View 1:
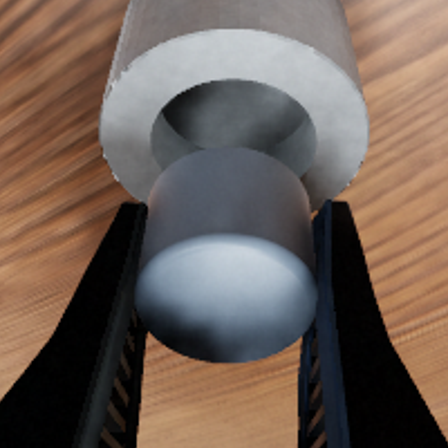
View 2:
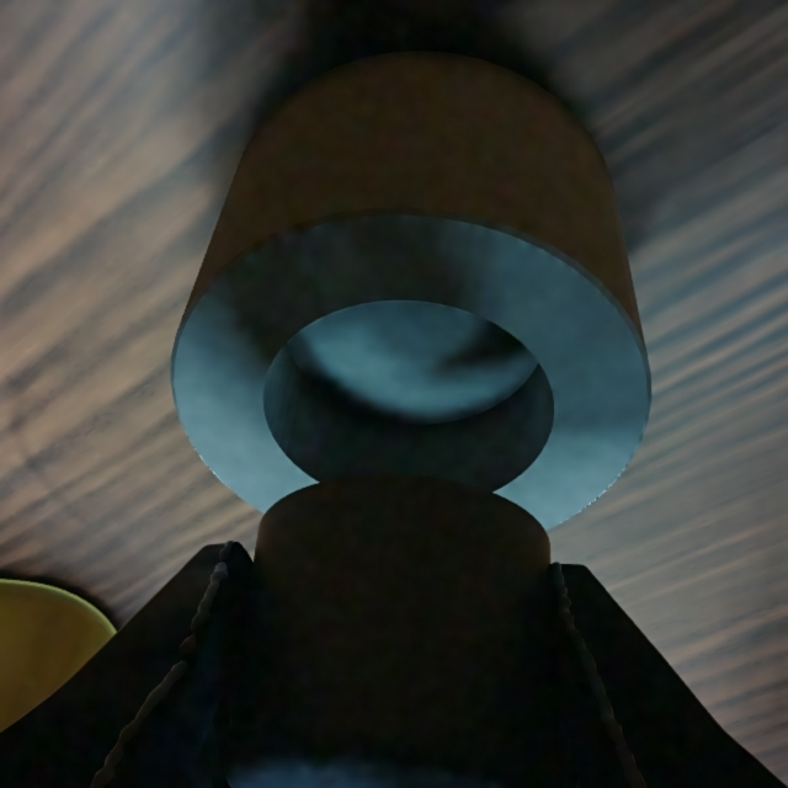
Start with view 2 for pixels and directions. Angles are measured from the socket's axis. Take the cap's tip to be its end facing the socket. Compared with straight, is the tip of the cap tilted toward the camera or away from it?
The tip is tilted 10° toward the camera.

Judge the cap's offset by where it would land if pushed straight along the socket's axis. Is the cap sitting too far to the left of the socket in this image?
No
